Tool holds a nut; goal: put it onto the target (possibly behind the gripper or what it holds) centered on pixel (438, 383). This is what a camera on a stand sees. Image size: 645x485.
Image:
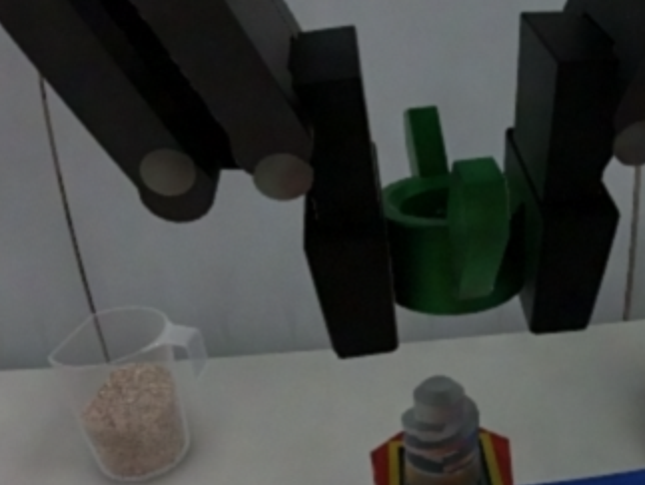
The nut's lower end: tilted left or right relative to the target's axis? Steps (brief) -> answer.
Lower end at x=453, y=279
10 mm back along its center line: x=448, y=203
If it were straight, that would be at x=451, y=200
The difference has a component of 2.7 px left
At about 8.64 px/mm, that's 2.7 / 8.64 = 0.3 mm
Its tail end leans asin(0.3 / 10) = 2° that way, so its lower end points right
Answer: Right
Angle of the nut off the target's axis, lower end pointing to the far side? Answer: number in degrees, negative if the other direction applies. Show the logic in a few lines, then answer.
Lower end at x=453, y=279
10 mm back along its center line: x=448, y=203
If it were straight, that would be at x=451, y=200
The difference has a component of 2.2 px to the near side
At about 2.37 px/mm, that's 2.2 / 2.37 = 0.9 mm
Its tail end leans asin(0.9 / 10) = 5° that way, so its lower end points to the far side
Answer: 5
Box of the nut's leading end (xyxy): [380, 247, 526, 318]
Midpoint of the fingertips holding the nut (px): x=452, y=280
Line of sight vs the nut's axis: 61°
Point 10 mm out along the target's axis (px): x=437, y=317
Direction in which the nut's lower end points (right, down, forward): [0.11, 0.86, 0.49]
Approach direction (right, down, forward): [0.07, 0.91, 0.42]
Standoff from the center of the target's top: 15.3 mm
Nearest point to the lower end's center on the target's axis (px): x=435, y=278
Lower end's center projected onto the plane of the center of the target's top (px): x=454, y=384
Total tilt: 6°
